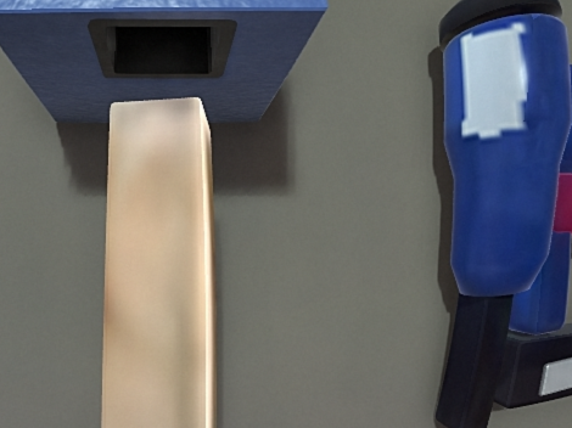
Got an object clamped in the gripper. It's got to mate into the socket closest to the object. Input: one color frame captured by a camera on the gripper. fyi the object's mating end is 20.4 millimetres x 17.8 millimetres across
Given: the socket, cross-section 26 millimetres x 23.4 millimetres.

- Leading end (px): (163, 114)
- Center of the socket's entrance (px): (162, 52)
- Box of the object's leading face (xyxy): [108, 93, 210, 132]
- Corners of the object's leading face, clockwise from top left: (108, 100), (200, 93), (210, 126), (132, 132)
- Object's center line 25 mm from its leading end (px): (163, 237)
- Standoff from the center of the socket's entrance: 14 mm
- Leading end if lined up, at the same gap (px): (162, 116)
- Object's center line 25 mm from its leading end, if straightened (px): (162, 237)
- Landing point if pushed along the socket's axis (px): (163, 51)
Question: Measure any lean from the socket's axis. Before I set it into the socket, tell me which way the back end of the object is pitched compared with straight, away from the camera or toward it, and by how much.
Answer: Toward the camera by 4°
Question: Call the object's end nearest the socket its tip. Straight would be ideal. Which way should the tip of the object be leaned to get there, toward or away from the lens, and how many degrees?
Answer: Toward the lens, 4°
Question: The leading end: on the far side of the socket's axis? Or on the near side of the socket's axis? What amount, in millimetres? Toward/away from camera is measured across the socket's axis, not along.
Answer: 1 mm to the near side
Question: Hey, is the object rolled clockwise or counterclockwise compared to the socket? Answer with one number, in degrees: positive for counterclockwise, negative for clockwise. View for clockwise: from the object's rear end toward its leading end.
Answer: 10
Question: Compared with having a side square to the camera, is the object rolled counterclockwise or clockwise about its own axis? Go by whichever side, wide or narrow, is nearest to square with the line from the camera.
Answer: Counterclockwise
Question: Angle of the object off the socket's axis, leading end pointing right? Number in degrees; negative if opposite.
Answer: 0
